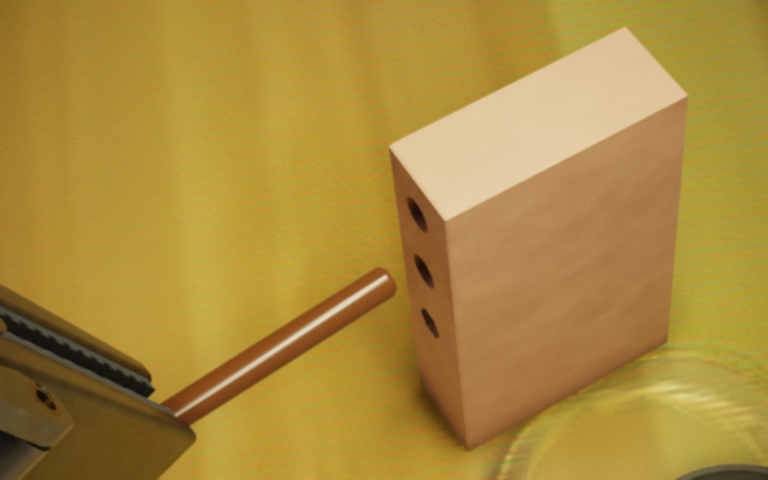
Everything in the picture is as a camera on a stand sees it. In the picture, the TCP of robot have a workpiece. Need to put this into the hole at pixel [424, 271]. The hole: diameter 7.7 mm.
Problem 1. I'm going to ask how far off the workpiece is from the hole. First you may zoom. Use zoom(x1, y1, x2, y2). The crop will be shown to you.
zoom(280, 160, 500, 380)
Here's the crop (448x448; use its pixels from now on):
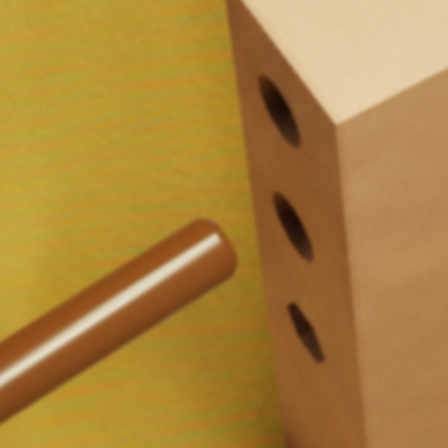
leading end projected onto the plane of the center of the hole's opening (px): (298, 202)
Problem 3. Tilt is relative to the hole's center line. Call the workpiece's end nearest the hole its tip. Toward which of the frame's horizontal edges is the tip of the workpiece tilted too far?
Toward the top edge
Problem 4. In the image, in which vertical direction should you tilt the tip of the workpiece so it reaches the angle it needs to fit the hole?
Down
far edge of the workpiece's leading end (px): (213, 247)
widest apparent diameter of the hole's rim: 79 px
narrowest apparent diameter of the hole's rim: 19 px
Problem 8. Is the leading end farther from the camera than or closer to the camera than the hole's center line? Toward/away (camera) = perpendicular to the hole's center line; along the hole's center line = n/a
closer
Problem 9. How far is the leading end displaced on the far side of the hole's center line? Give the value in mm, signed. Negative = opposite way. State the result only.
-6.5
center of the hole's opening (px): (293, 226)
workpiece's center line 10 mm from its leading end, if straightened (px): (129, 291)
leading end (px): (222, 242)
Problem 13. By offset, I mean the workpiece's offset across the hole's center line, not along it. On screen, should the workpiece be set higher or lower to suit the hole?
lower
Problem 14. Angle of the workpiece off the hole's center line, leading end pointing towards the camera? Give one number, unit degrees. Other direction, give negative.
-4
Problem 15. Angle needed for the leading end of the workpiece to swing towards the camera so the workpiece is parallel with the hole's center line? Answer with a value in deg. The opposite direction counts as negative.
4
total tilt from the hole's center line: 6°
